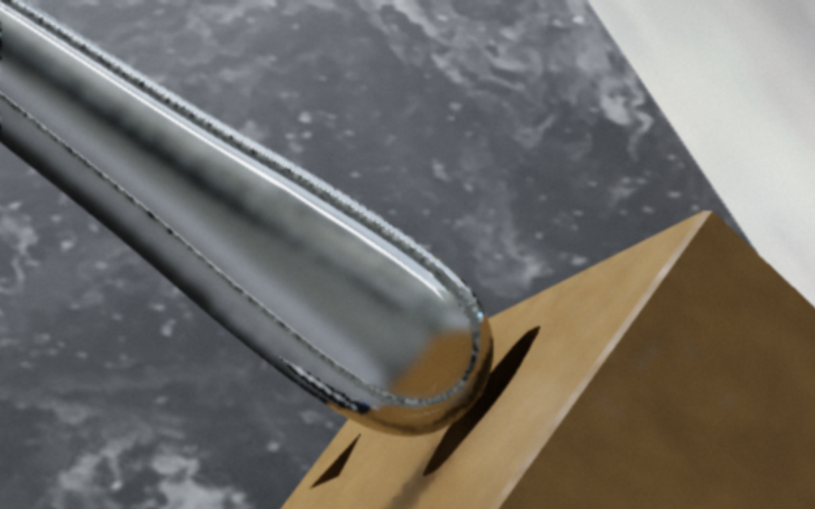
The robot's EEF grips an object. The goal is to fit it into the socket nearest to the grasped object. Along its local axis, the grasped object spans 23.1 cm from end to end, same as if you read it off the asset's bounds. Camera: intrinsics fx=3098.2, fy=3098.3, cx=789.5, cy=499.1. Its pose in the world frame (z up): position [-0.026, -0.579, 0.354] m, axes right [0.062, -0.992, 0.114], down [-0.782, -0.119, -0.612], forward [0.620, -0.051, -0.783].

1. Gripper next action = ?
Tilt the object's tail end 6° up in the image and 4° towards the camera, pivoting on its leading end. Then guide it straight in.

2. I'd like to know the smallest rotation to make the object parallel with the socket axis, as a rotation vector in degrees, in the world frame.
[7, -1, -2]
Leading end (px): [478, 397]
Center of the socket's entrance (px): [482, 400]
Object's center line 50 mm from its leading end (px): [102, 132]
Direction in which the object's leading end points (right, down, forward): [0.79, 0.56, 0.24]
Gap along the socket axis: 1 mm
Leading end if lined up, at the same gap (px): [478, 396]
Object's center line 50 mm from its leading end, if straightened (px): [135, 93]
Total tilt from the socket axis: 8°
